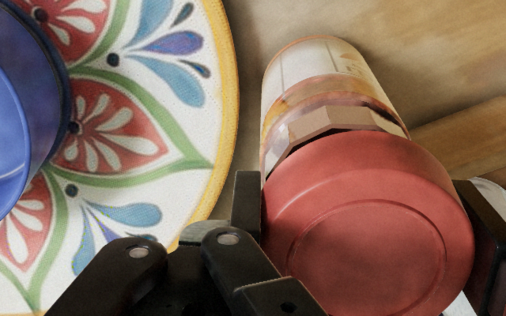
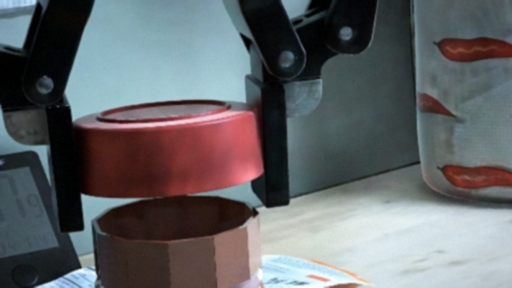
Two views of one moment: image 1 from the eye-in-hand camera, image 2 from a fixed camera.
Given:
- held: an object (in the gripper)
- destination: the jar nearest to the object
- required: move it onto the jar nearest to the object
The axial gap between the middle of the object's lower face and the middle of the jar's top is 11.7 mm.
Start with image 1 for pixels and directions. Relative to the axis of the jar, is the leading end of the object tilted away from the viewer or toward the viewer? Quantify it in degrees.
4° toward
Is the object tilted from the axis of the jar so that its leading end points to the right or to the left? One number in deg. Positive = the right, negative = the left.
2
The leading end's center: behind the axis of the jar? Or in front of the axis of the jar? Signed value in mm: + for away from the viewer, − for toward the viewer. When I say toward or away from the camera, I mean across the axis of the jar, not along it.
0.6
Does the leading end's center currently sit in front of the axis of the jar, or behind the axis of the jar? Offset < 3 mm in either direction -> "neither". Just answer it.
neither
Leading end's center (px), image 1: (354, 220)
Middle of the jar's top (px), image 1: (345, 200)
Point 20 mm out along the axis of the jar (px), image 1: (356, 235)
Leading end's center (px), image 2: (169, 178)
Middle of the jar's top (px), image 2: (175, 216)
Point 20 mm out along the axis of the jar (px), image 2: (170, 151)
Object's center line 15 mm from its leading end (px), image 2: (164, 128)
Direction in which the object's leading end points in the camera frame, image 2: [0.08, 0.99, 0.15]
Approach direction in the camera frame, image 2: [0.06, 0.97, 0.23]
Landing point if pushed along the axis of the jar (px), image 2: (172, 216)
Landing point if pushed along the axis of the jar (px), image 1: (348, 200)
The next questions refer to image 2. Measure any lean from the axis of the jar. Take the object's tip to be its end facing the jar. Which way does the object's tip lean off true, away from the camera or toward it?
Toward
